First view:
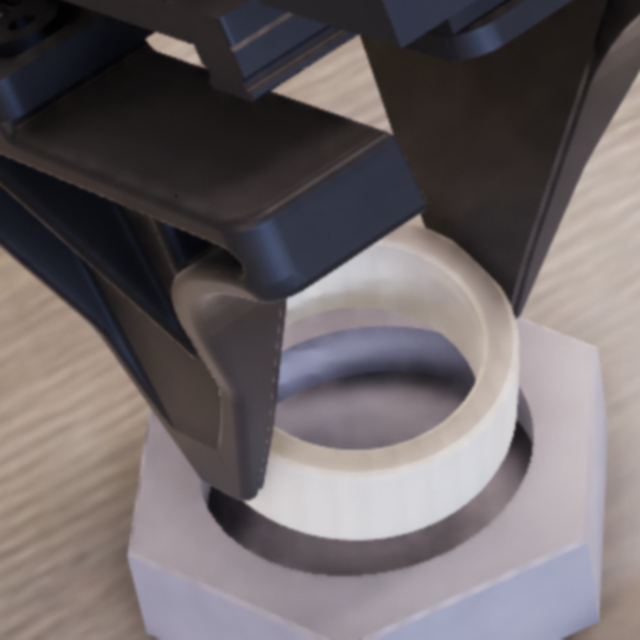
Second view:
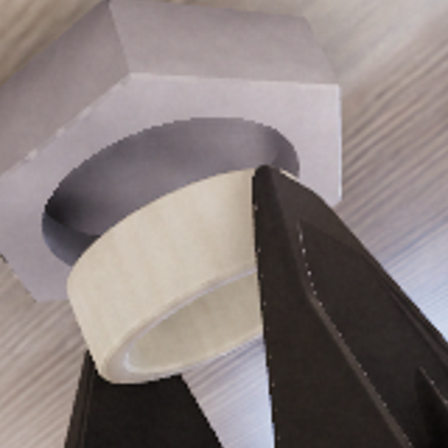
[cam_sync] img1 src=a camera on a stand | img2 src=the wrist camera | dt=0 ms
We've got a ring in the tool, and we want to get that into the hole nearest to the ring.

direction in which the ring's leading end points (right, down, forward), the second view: [-0.43, -0.80, 0.42]
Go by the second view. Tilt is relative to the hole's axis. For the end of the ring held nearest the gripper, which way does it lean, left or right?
right
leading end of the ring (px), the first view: (357, 407)
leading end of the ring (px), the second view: (186, 242)
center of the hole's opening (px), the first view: (364, 447)
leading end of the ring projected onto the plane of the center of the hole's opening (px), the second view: (174, 204)
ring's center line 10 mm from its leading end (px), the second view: (212, 294)
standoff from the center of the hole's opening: 7.8 mm
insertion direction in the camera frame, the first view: [0.15, 0.71, 0.69]
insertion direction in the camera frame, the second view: [-0.29, -0.77, 0.56]
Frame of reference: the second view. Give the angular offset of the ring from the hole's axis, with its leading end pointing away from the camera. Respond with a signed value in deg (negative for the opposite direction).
-8
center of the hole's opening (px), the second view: (174, 204)
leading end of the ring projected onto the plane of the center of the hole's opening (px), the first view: (365, 447)
